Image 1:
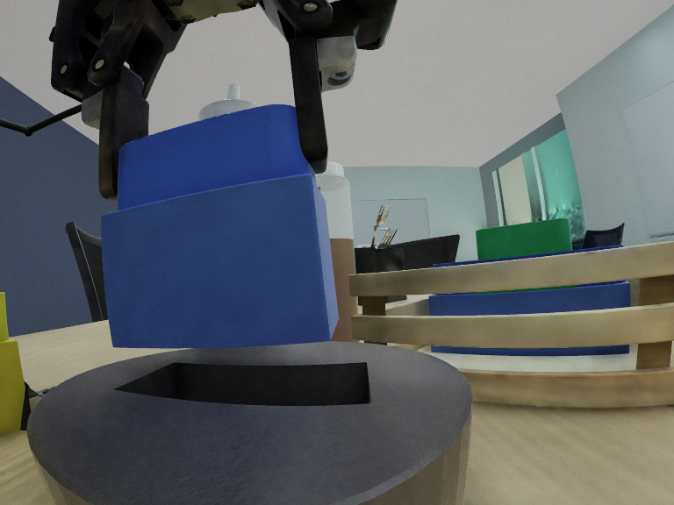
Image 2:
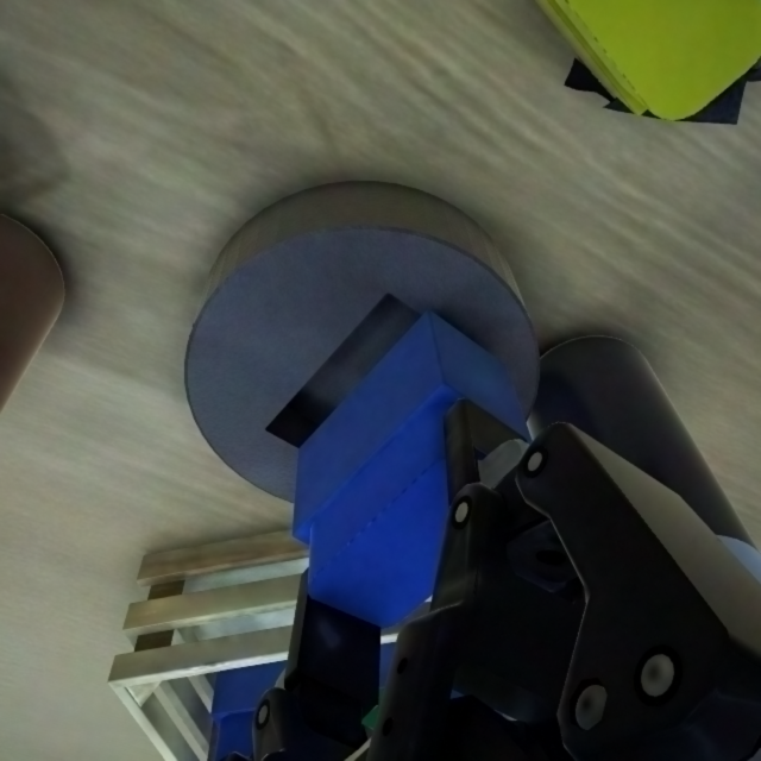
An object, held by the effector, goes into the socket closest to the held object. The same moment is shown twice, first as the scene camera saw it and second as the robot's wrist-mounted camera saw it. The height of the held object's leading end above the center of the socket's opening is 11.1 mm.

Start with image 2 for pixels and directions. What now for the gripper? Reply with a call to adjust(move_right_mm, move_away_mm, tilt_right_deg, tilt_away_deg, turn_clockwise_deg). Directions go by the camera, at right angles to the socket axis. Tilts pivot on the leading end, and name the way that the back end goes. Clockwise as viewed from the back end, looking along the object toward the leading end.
adjust(-10.4, 0.2, 0, 3, -1)
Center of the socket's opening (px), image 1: [244, 381]
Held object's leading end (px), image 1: [226, 335]
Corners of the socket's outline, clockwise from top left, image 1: [112, 389], [174, 362], [366, 362], [371, 403]
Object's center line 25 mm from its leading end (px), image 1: [216, 248]
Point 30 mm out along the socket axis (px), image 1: [235, 267]
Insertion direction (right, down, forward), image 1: [0.07, 1.00, -0.07]
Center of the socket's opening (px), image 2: [363, 390]
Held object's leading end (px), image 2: [399, 409]
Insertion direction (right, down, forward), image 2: [-0.04, -0.59, 0.81]
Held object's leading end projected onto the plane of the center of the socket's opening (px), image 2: [396, 387]
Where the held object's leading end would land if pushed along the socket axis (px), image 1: [230, 372]
